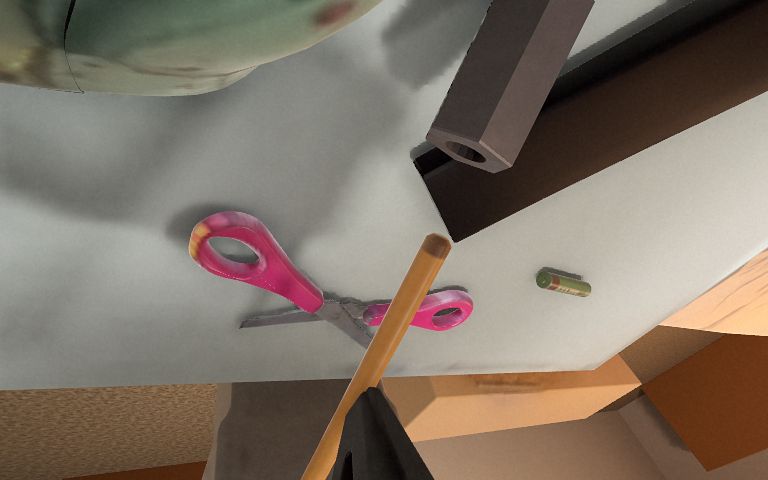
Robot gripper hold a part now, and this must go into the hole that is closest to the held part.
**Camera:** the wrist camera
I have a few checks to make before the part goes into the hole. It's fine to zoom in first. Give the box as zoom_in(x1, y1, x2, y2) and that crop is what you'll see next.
zoom_in(340, 100, 630, 390)
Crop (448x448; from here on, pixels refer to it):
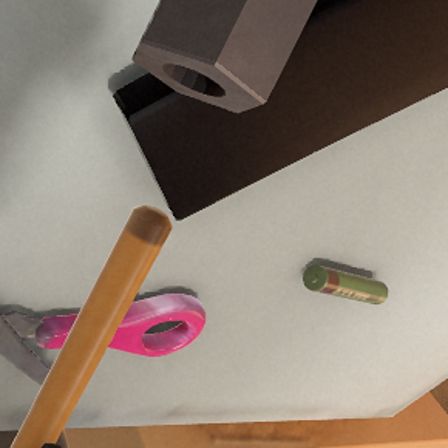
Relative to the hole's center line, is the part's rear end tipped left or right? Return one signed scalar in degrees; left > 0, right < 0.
1
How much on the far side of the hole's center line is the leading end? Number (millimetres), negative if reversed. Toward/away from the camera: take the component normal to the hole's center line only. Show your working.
Leading end at (156, 211), hole at (193, 80)
Gap along the axis ≈ 22.0 mm
Pushed straight in, it lands at (214, 93)
Its miss has a component of 3.2 px farther from the camera
Scale that way ≈ 1.58 px/mm
Offset = 3.2 / 1.58 = 2.0 mm
Final answer: 2.0
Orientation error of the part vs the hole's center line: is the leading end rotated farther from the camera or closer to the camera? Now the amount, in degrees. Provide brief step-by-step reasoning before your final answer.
If it were straight, the part would be seen about 89° from end-on
It's seen about 104° from end-on
Its rear end leans 104 - 89 = 15° farther from the camera, so its leading end points closer to the camera
Final answer: closer, 15°
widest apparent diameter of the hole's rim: 69 px
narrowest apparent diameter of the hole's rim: 18 px
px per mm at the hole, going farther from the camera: 1.6
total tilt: 15°
